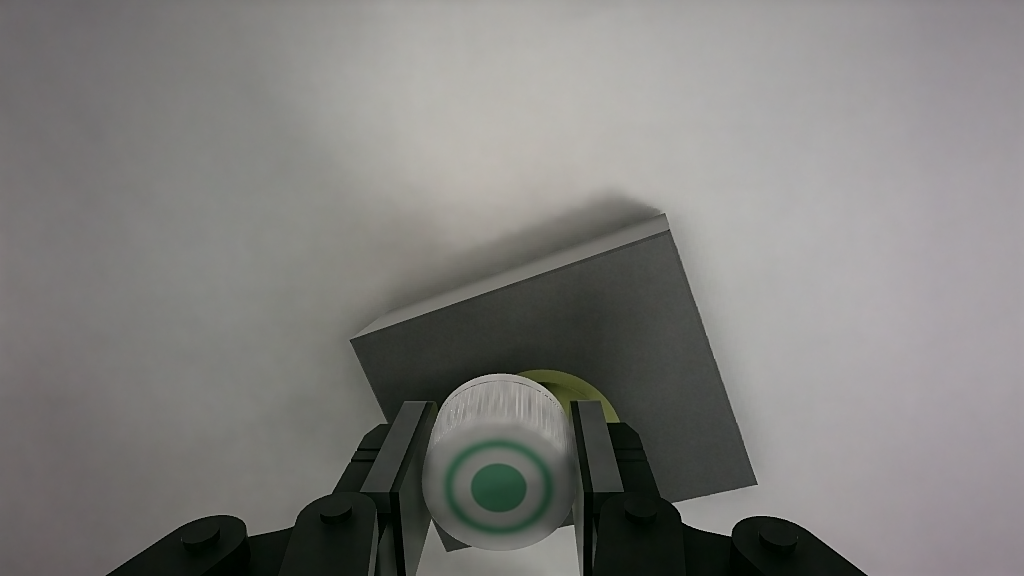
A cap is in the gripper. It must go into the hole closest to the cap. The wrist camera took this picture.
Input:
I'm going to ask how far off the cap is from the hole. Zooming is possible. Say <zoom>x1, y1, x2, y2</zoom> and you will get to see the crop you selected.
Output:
<zoom>290, 170, 640, 520</zoom>
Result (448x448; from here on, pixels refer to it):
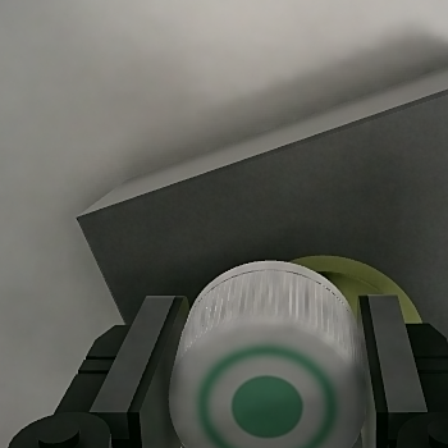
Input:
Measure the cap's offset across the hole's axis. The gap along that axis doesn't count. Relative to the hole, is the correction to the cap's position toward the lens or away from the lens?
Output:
Away from the lens
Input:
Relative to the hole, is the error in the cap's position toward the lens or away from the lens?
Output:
Toward the lens
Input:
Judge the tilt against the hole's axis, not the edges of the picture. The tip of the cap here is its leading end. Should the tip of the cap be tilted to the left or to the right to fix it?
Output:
The tip should be tilted to the right.
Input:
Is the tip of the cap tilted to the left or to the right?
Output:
The tip is tilted to the left.
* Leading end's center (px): [271, 339]
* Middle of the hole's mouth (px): [329, 345]
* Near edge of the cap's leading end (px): [297, 263]
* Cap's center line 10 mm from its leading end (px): [269, 371]
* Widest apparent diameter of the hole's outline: 161 px
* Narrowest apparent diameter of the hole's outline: 141 px
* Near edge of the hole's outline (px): [354, 277]
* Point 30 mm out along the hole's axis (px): [303, 435]
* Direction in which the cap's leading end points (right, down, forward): [0.02, -0.29, 0.96]
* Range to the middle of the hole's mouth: 16.2 cm
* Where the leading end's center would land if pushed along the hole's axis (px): [294, 286]
